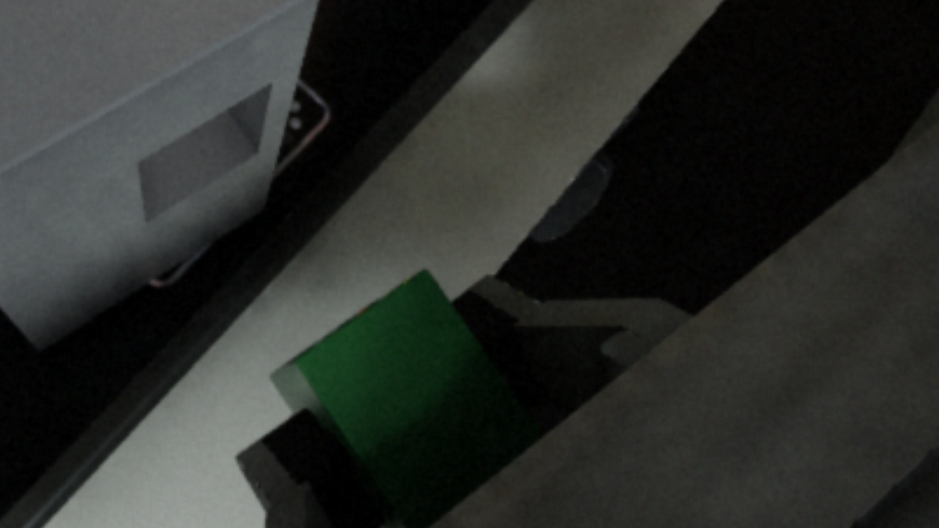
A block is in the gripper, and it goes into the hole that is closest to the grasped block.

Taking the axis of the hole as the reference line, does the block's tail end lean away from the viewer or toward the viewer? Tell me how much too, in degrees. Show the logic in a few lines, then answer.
If it were straight, the block would be seen about 87° from end-on
It's seen about 91° from end-on
Its tail end leans 91 - 87 = 4° away from the viewer, so its leading end points toward the viewer
Final answer: Away, 4 degrees
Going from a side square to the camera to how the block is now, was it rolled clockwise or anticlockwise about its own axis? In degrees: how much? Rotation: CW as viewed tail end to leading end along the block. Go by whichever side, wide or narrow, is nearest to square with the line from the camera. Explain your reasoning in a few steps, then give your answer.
Across its leading end, its midline runs from (279, 368) to (400, 283)
Square to the camera, that would run from (278, 368) to (402, 282)
So it's rolled about 11° clockwise
Final answer: Clockwise, 11 degrees
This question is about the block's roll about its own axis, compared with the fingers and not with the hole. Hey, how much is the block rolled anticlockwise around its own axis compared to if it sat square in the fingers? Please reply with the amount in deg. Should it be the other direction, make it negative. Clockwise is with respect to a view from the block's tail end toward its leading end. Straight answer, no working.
1
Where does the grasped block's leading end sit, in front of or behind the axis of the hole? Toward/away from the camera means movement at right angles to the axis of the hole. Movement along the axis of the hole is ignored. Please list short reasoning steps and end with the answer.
Leading end at (341, 325), hole at (204, 157)
Gap along the axis ≈ 39.9 mm
Pushed straight in, it lands at (215, 143)
Its miss has a component of 5.9 px toward the viewer
Scale that way ≈ 1.39 px/mm
Offset = 5.9 / 1.39 = 4.2 mm
Final answer: In front
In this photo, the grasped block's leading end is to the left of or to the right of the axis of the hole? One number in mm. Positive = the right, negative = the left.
3.2
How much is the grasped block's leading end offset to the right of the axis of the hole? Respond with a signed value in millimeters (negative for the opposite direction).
3.2
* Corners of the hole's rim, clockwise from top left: (137, 162), (272, 81), (257, 153), (145, 223)
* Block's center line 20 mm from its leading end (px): (407, 422)
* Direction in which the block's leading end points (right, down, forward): [-0.57, -0.81, 0.14]
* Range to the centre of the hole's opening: 20.1 cm
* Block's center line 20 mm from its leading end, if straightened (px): (408, 422)
